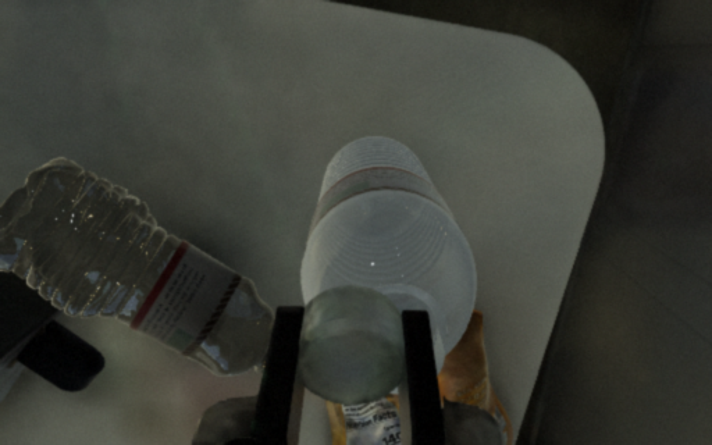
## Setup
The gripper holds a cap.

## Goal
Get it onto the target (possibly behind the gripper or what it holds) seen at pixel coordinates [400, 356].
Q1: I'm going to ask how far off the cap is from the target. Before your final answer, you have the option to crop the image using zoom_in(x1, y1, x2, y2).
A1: zoom_in(210, 135, 520, 445)
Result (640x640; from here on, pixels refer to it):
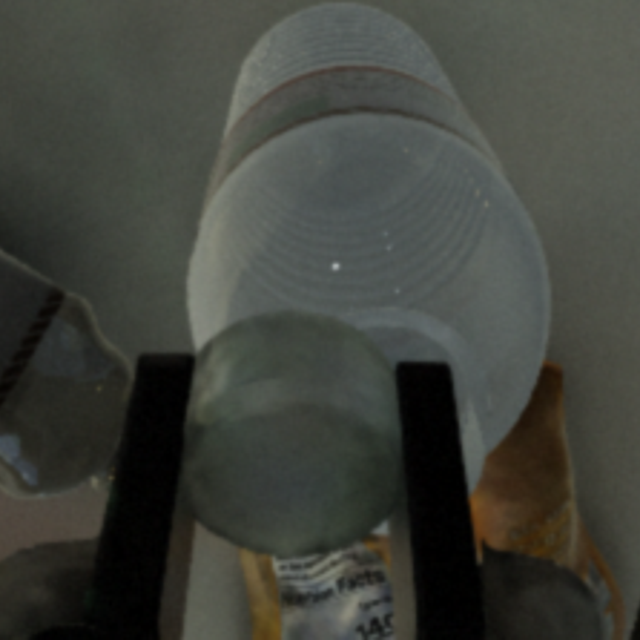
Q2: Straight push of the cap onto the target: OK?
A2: No. Swing the cap's back end 9.4° towards the camera, pivoting on its leading end. Shift the cap 12.5 mm right and 11.7 mm away from the camera. Then guide it straight on.
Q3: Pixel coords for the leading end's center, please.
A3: [291, 400]
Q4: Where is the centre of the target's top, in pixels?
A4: [393, 457]
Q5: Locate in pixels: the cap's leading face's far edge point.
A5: [299, 481]
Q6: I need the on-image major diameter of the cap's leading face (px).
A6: 216
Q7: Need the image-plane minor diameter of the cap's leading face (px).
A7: 171
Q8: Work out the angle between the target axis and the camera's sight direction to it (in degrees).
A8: 33.1
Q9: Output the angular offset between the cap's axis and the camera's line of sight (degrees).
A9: 39.3
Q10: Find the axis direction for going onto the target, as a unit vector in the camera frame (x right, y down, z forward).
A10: [0.00, -0.31, 0.95]
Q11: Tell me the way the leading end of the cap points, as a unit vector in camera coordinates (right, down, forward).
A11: [-0.01, -0.46, 0.89]
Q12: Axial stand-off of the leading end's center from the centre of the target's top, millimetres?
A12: 3.7 mm
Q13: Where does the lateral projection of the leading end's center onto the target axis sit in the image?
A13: [395, 473]
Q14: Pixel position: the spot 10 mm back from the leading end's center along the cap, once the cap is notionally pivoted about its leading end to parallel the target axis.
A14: [290, 443]
